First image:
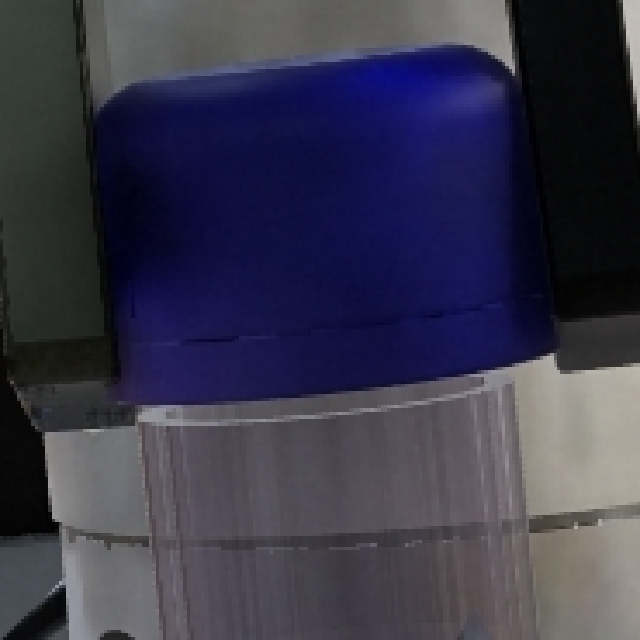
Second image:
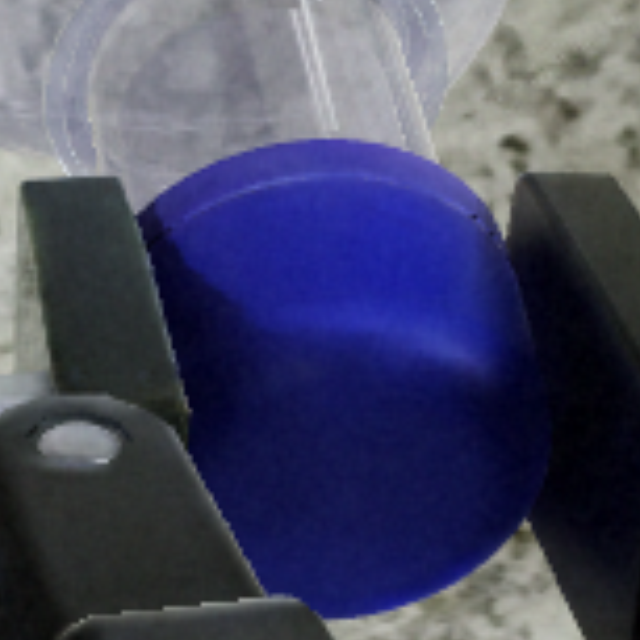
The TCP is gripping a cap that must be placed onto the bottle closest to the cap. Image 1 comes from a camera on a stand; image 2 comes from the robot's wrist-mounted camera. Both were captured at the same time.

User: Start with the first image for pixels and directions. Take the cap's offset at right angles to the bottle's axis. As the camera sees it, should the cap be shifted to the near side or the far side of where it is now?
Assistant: the far side
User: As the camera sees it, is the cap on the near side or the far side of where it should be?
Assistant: the near side
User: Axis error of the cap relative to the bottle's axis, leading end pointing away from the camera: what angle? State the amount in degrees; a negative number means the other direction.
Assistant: 0
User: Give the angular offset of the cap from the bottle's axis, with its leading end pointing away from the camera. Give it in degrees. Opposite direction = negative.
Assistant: 0
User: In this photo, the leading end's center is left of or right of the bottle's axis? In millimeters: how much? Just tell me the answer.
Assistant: 0.7 mm right
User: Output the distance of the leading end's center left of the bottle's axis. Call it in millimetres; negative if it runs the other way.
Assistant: -0.7
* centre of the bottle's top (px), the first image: [324, 397]
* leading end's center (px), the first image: [333, 372]
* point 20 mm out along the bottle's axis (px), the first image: [293, 99]
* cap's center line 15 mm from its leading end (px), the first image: [307, 147]
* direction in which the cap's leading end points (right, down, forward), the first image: [0.12, 0.99, 0.07]
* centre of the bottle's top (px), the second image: [286, 266]
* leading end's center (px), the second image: [298, 300]
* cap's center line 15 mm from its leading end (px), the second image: [331, 448]
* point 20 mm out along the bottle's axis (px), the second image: [333, 465]
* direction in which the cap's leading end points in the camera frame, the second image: [-0.03, -0.68, 0.73]
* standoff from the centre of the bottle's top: 1.8 mm
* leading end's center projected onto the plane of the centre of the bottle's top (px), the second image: [294, 284]
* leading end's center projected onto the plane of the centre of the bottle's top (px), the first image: [336, 399]
